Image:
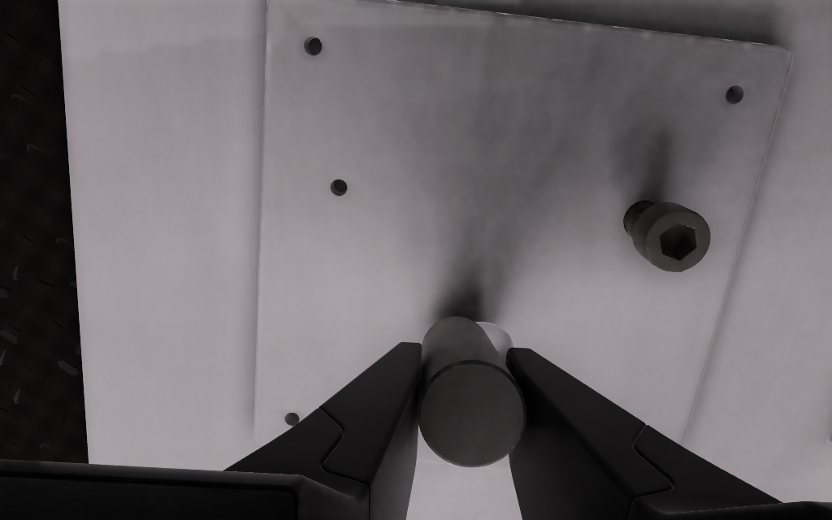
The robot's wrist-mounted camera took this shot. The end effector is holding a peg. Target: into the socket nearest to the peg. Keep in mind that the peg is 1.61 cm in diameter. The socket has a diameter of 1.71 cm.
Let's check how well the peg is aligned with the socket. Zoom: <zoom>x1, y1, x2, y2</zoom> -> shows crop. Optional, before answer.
<zoom>250, 100, 670, 520</zoom>
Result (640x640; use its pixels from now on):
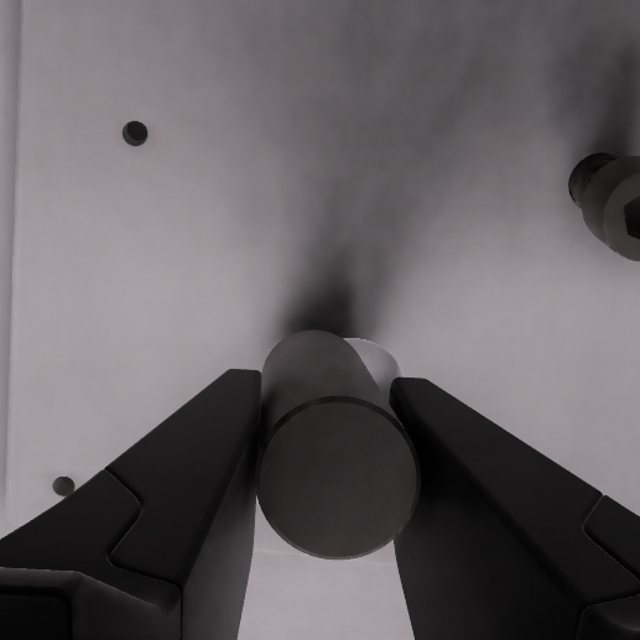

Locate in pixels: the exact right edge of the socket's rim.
(403, 380)

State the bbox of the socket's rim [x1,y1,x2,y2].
[297, 338, 403, 435]

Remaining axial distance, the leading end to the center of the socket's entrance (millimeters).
6.7 mm

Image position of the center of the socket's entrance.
(350, 388)

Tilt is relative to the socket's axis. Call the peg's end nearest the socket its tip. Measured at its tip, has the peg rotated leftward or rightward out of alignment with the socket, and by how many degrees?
Leftward, 2.2°

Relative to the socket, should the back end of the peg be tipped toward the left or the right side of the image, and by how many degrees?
Toward the left side, 2.2 degrees

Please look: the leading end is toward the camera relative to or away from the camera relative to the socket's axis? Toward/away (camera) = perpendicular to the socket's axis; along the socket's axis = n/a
Toward

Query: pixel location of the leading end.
(313, 382)

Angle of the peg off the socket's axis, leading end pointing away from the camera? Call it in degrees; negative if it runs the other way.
14.9

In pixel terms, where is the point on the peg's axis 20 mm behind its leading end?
(320, 411)

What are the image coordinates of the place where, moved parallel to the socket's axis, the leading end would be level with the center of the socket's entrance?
(311, 363)

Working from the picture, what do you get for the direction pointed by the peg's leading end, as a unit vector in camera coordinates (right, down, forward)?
[0.02, -0.03, 1.00]

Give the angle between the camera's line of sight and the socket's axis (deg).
26.8

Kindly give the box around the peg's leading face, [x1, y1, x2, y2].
[260, 329, 366, 434]
